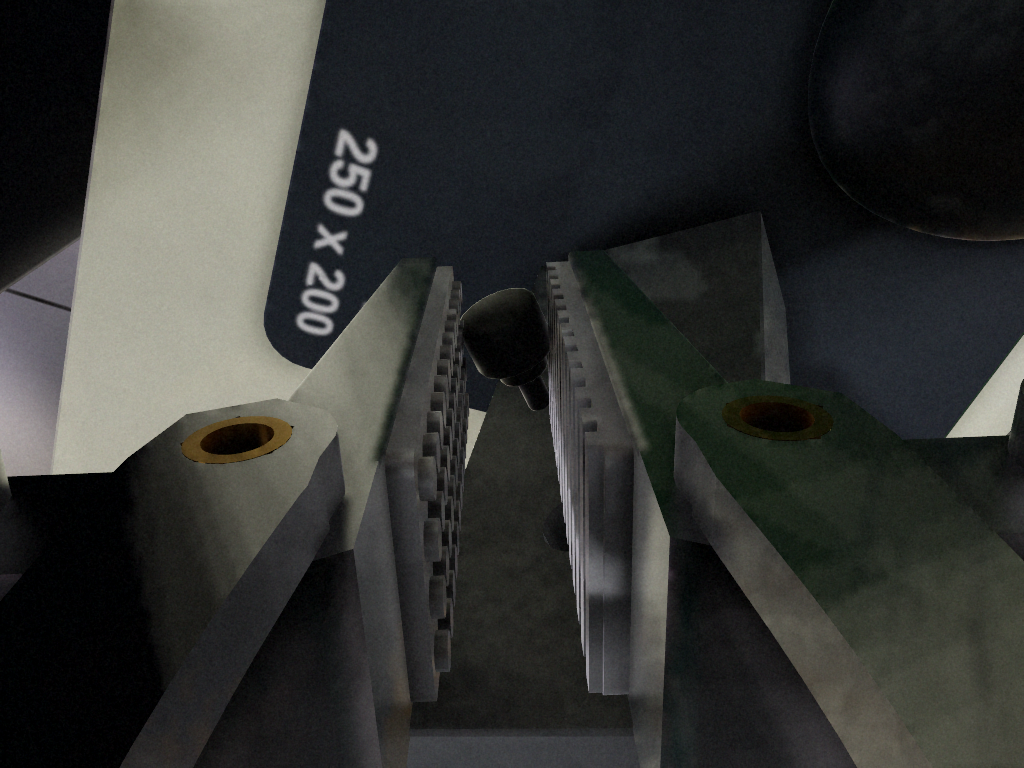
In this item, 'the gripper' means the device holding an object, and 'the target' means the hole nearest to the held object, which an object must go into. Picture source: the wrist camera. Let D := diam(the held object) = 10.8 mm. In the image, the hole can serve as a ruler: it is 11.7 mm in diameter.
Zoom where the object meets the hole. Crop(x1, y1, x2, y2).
crop(380, 260, 790, 670)
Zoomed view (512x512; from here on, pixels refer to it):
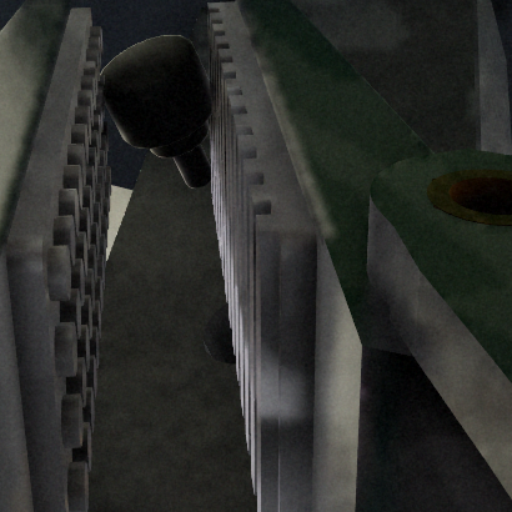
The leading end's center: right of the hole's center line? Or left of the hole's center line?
Right
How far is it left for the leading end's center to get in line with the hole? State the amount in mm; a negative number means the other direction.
3
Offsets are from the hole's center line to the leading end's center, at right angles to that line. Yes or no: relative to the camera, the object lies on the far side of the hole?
No
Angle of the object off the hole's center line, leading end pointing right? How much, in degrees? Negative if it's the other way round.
0
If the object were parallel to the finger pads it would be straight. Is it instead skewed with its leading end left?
No
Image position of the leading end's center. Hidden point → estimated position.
(201, 180)
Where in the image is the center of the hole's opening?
(246, 327)
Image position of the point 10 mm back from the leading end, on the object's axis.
(166, 109)
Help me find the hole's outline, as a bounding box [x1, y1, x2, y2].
[202, 293, 292, 363]
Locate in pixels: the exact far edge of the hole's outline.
(233, 299)
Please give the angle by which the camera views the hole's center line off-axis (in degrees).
48 degrees
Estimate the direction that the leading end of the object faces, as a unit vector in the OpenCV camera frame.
[0.39, 0.76, 0.53]
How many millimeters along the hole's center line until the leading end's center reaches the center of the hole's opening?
25 mm
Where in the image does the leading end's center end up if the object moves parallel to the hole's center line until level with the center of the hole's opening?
(274, 331)
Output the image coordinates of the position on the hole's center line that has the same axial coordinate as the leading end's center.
(172, 178)
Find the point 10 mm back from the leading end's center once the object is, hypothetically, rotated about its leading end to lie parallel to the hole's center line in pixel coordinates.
(166, 109)
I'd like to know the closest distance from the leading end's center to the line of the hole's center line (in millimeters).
4 mm
